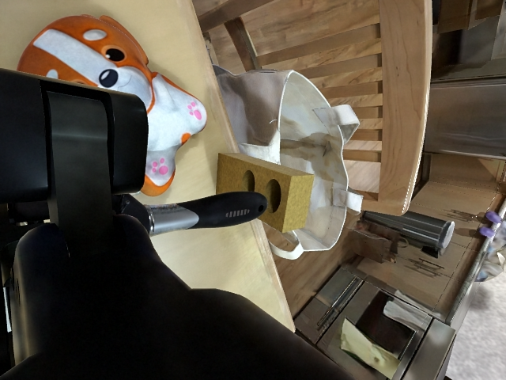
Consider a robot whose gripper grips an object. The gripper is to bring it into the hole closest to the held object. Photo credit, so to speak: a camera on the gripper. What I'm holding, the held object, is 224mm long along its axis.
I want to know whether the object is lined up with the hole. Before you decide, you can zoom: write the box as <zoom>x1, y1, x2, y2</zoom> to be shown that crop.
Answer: <zoom>150, 120, 310, 280</zoom>
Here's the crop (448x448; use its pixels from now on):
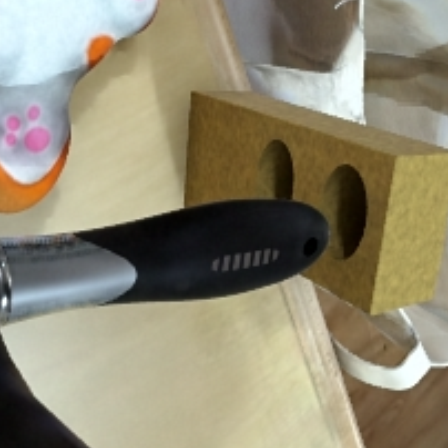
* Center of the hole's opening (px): (342, 213)
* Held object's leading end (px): (326, 234)
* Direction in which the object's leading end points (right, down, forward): [0.75, -0.08, 0.65]
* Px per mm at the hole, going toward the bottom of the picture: 2.9
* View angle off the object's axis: 46°
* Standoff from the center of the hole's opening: 6.8 mm
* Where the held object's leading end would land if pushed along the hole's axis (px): (341, 231)
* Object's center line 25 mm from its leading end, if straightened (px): (268, 243)
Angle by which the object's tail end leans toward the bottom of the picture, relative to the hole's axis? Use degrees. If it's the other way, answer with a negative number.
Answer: 0
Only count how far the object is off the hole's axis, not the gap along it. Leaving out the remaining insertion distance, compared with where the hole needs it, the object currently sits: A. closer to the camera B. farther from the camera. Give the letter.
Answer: B
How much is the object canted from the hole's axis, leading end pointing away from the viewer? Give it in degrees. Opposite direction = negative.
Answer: 2
